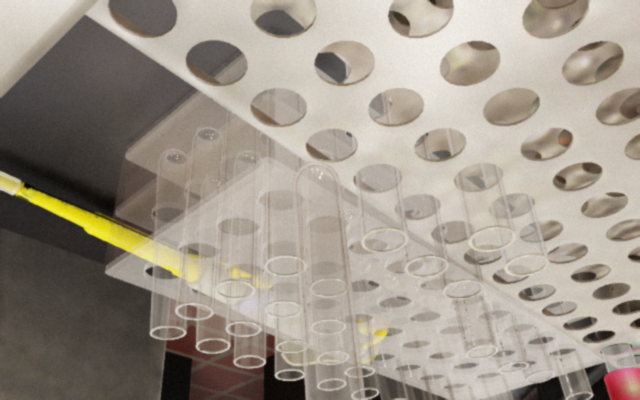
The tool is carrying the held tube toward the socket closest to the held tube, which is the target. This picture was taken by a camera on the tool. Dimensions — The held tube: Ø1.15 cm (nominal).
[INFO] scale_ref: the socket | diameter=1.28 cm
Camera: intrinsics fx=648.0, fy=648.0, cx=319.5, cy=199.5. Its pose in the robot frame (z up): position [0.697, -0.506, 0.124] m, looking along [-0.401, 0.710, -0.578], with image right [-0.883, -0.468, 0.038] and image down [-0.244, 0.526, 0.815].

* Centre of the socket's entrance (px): (331, 146)
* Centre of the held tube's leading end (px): (314, 166)
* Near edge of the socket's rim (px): (331, 128)
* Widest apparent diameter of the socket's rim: 52 px
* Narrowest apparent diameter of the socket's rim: 34 px
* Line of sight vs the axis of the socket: 50.0 degrees
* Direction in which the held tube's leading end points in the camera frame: [-0.08, -0.81, 0.58]
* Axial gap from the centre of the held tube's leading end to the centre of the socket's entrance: 3 mm
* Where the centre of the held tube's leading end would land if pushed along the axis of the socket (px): (313, 155)
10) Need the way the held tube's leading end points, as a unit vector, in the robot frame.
[0.04, 0.02, -1.00]
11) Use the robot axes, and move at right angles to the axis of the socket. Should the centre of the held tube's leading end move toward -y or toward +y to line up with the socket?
-y
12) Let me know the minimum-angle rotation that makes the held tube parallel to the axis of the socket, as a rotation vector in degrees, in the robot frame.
[-1, 2, 0]
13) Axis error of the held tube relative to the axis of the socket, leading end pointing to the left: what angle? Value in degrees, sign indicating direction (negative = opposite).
2.2
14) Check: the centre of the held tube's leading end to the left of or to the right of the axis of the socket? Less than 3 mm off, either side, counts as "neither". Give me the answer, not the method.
Left
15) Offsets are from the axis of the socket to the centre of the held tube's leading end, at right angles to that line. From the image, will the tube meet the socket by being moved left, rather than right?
No
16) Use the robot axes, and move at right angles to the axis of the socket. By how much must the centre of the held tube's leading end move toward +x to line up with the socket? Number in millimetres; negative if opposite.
-2
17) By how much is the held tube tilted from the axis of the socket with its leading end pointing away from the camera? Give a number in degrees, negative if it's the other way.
-0.2
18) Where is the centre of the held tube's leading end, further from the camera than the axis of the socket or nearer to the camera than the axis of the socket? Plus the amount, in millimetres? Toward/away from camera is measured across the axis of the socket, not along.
Further, 3 mm
